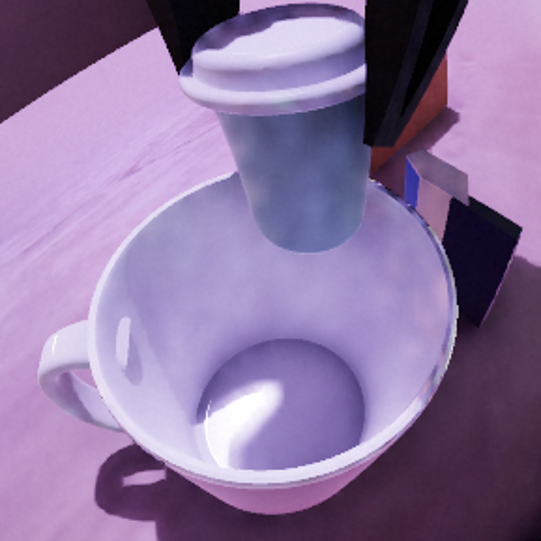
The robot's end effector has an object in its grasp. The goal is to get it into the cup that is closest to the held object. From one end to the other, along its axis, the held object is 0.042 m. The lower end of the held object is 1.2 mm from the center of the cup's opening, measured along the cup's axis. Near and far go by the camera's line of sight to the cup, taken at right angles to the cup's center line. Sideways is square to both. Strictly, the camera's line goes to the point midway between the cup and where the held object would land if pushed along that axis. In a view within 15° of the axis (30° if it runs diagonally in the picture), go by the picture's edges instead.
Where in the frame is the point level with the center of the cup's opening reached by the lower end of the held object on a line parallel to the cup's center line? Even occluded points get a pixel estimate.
(310, 219)
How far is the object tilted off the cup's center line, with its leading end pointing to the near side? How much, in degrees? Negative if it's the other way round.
0
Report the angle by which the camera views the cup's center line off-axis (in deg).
40°
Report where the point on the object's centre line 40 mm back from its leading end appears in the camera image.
(278, 34)
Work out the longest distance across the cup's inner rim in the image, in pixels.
357 px
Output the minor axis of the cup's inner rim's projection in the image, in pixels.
298 px
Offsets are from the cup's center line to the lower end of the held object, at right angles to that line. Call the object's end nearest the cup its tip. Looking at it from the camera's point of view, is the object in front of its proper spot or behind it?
behind
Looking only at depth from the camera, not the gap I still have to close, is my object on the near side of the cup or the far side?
It's on the far side.
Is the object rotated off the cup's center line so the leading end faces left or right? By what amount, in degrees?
0°
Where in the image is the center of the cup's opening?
(265, 279)
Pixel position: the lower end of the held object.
(309, 215)
